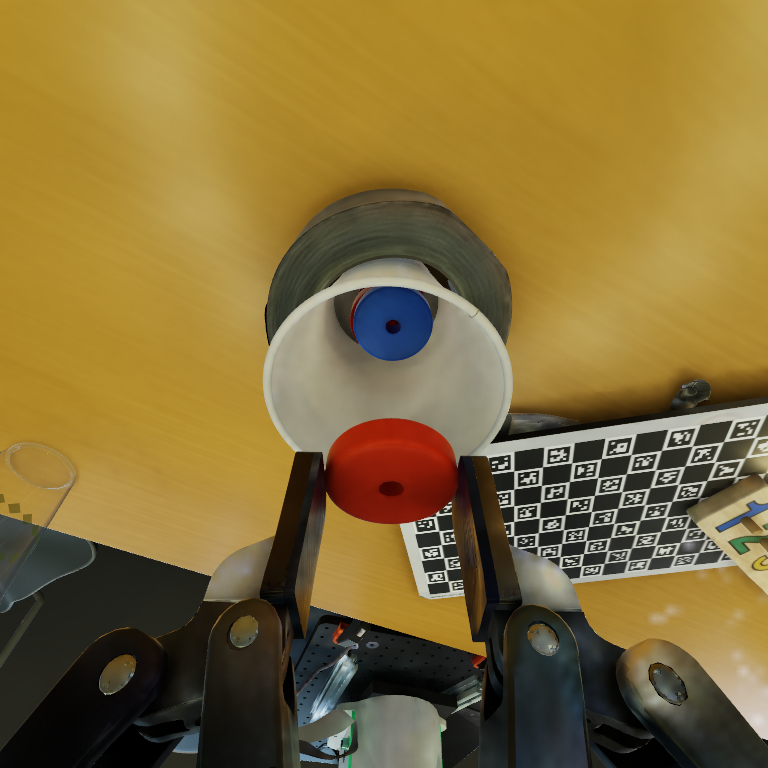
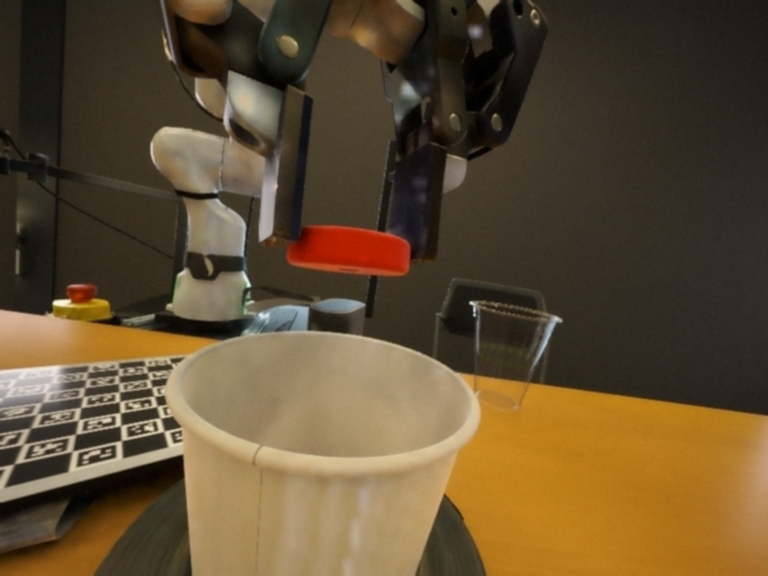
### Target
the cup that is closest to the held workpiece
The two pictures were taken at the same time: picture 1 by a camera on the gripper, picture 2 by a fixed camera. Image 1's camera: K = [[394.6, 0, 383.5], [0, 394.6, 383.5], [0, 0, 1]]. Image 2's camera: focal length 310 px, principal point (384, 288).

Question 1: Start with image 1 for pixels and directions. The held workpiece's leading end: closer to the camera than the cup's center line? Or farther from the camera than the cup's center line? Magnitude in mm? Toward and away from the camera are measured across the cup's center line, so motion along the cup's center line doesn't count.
farther, 0.5 mm

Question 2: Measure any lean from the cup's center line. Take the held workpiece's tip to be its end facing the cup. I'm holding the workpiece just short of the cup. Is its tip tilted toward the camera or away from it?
Toward the camera.

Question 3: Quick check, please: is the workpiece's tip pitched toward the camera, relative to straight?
Yes

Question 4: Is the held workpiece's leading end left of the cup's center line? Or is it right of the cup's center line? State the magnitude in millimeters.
right, 0.4 mm
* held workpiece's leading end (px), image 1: (391, 461)
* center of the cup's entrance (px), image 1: (388, 398)
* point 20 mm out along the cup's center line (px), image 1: (389, 432)
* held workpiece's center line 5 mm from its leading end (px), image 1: (391, 474)
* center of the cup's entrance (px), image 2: (336, 371)
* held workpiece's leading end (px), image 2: (348, 270)
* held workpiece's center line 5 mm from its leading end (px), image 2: (349, 254)
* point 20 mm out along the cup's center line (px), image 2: (344, 310)
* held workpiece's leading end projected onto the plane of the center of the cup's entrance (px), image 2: (334, 370)
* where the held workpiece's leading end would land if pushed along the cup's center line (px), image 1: (389, 399)

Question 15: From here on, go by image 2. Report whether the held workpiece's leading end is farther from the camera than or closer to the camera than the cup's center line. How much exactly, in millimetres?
farther, 0.3 mm

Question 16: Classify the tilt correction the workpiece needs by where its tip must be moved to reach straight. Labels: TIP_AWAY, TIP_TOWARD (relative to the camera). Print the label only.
TIP_AWAY

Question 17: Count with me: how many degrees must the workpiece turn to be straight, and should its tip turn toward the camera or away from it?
7 degrees, away from the camera.
